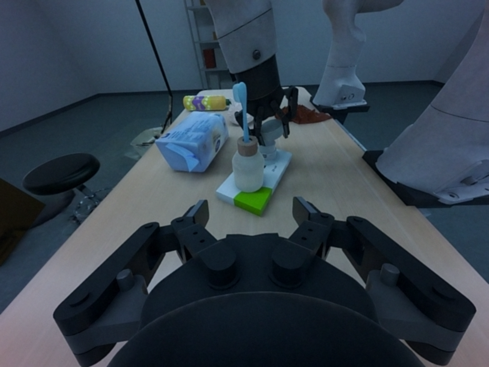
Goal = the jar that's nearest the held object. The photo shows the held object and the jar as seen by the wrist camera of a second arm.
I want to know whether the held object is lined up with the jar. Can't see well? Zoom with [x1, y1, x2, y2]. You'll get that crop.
[210, 80, 310, 180]
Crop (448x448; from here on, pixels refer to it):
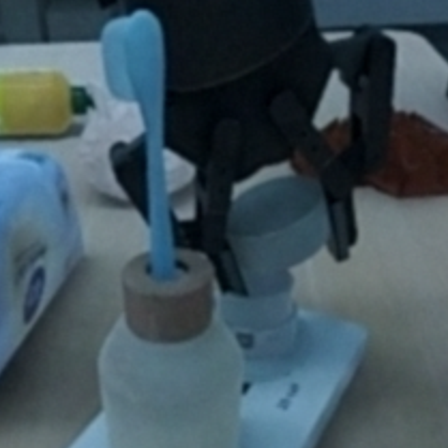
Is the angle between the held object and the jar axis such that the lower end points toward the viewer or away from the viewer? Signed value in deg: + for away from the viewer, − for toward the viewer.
7
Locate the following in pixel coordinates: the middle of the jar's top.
(255, 279)
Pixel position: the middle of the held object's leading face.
(280, 241)
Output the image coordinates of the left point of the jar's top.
(216, 277)
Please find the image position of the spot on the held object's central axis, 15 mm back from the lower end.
(274, 218)
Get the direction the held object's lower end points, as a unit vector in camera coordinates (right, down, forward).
[0.36, 0.61, 0.71]
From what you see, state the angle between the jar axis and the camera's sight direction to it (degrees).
60 deg
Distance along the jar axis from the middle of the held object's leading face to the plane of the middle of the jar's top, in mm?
22.6 mm
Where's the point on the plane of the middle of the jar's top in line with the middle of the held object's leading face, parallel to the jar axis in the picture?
(276, 278)
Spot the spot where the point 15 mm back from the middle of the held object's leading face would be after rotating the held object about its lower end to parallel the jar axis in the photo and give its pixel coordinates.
(282, 215)
